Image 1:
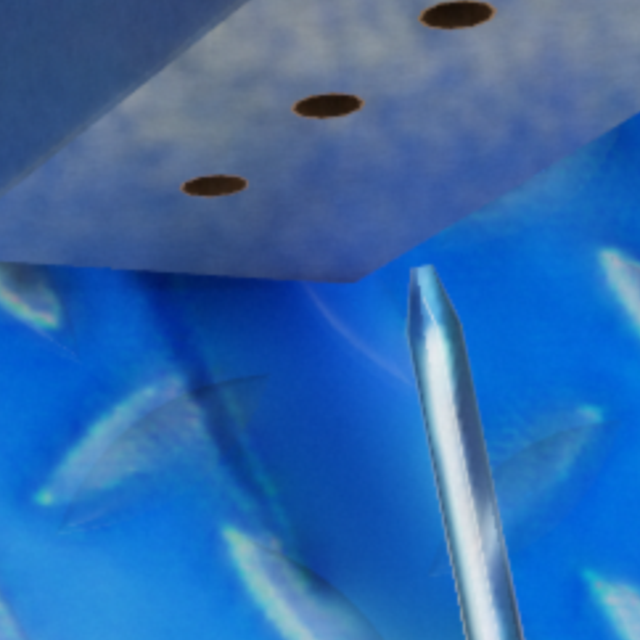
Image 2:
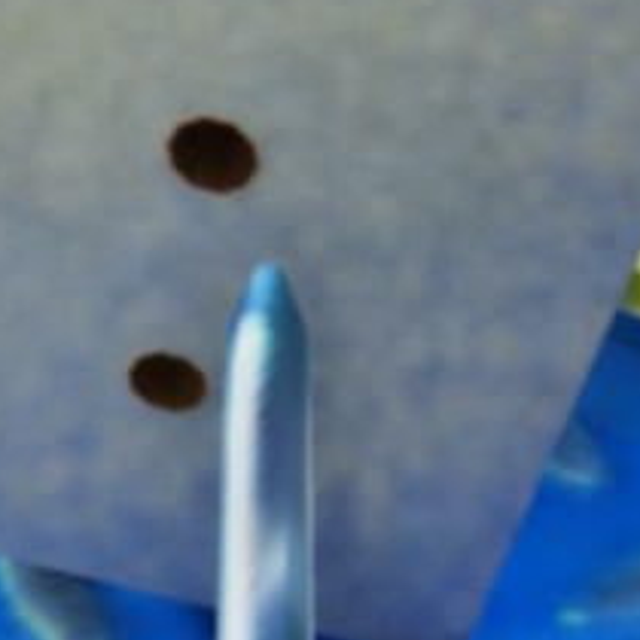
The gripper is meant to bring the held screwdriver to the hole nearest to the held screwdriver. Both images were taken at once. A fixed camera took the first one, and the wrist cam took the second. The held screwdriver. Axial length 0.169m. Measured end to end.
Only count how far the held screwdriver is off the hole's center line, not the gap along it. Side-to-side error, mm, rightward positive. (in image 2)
6.5 mm
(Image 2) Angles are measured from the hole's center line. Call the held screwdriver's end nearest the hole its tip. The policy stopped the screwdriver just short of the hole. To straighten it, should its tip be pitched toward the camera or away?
Its tip should be pitched away from the camera.
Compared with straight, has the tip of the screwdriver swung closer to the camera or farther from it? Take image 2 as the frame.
closer
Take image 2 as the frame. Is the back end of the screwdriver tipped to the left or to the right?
right
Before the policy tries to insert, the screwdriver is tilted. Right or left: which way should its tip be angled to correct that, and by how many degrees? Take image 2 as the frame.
Right, 10 degrees
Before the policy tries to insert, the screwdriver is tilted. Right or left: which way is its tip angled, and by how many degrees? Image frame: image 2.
Left, 10 degrees
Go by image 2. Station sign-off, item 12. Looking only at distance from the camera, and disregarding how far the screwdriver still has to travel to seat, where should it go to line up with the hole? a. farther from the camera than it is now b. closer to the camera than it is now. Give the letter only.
a
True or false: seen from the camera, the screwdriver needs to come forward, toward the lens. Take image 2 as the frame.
False
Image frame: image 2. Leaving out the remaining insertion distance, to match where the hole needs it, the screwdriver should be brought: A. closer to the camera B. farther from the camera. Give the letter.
B
